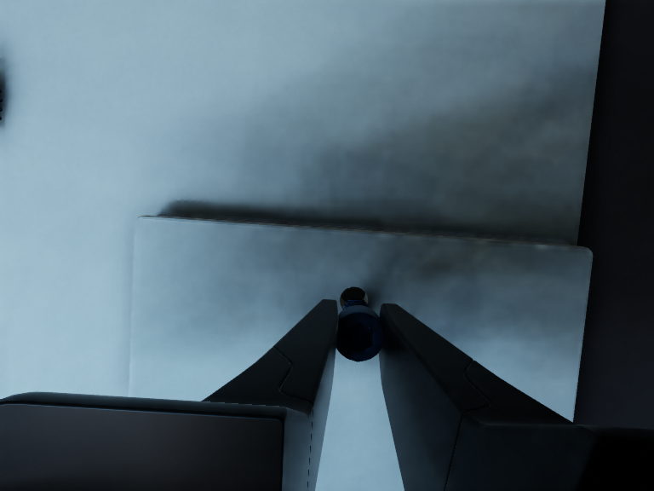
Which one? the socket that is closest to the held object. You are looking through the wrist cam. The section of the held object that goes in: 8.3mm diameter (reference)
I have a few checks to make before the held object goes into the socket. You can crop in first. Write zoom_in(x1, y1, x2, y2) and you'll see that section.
zoom_in(290, 260, 390, 360)
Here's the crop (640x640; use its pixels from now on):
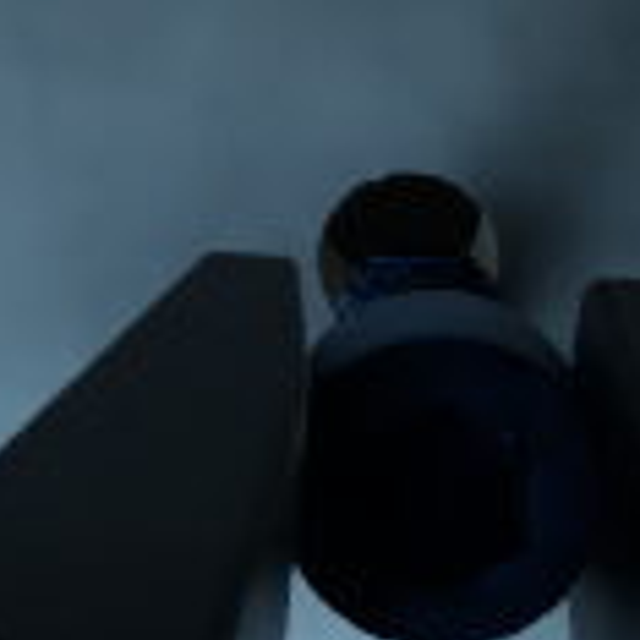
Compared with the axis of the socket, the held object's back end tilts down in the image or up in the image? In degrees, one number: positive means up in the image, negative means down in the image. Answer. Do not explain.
-1
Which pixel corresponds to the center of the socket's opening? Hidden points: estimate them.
(408, 260)
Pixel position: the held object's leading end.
(419, 319)
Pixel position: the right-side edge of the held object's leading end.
(503, 320)
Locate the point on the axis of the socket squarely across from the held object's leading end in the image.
(409, 270)
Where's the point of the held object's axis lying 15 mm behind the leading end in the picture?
(429, 402)
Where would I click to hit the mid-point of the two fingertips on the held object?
(401, 380)
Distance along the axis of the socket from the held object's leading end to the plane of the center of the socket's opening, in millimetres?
Hard to tell from nearly end-on: about 0 to 6 mm. A look from the side would settle it.
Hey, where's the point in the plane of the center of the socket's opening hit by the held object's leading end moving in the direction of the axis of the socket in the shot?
(418, 309)
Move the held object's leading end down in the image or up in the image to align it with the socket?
up
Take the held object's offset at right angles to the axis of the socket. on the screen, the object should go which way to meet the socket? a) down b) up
b
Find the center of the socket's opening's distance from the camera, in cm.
13.1 cm
